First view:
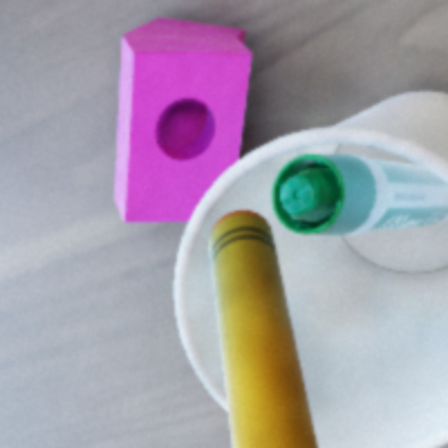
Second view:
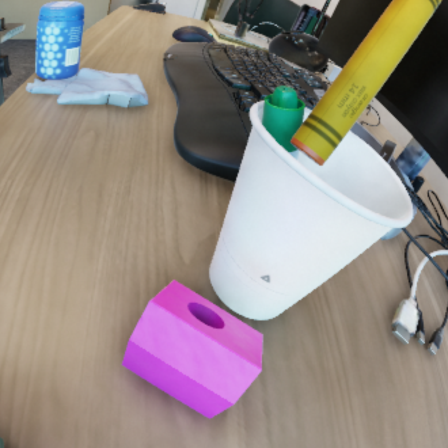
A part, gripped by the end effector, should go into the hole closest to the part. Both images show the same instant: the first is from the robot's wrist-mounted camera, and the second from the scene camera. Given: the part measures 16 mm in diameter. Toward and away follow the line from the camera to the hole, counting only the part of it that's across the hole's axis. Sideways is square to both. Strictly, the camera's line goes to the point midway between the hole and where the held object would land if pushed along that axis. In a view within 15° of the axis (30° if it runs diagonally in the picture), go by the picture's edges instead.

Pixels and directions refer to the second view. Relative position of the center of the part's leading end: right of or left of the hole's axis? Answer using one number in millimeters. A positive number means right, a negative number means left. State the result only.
1.0
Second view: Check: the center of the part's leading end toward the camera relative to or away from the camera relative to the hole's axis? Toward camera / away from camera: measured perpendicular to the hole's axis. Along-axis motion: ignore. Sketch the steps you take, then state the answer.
The second view: leading end at (305, 154), hole at (206, 315)
The first view: leading end at (240, 237), hole at (185, 129)
Let g be the gap along the axis, d the offset away from the second view's camera, and s the offset to the right in the second view
s ≈ 1.0 mm
In the second view it looks 73.9 mm out along the axis: 0.93 g + 0.36 d = 73.9
In the first view it looks -2.9 mm across the axis (right is positive): 0.77 d - 0.64 s = -2.9
Solving: g = 80.6 mm, d = -2.9 mm
Answer: Toward
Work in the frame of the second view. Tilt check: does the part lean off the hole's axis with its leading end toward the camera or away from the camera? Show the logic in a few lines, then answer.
If it were straight, the part would be seen about 102° from end-on
It's seen about 93° from end-on
Its rear end leans 102 - 93 = 9° toward the camera, so its leading end points away from the camera
Answer: Away
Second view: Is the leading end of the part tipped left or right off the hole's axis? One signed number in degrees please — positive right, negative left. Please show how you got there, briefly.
Leading end at (305, 154)
50 mm back along its center line: (372, 63)
If it were straight, that would be at (356, 61)
The difference has a component of 15.2 px right
At about 2.56 px/mm, that's 15.2 / 2.56 = 5.9 mm
Its rear end leans asin(5.9 / 50) = 7° that way, so its leading end points left
Answer: -7
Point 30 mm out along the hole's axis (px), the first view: (207, 163)
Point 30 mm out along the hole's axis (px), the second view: (241, 258)
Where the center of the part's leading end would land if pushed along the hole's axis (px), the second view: (206, 318)
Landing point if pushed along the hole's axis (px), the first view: (175, 132)
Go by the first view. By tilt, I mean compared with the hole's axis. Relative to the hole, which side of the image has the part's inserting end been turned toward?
Right
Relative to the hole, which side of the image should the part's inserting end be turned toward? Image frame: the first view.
Left
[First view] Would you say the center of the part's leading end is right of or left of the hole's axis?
Left
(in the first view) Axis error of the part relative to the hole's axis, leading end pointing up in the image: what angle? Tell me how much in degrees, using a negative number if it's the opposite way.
6
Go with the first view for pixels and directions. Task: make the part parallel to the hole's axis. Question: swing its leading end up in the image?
No
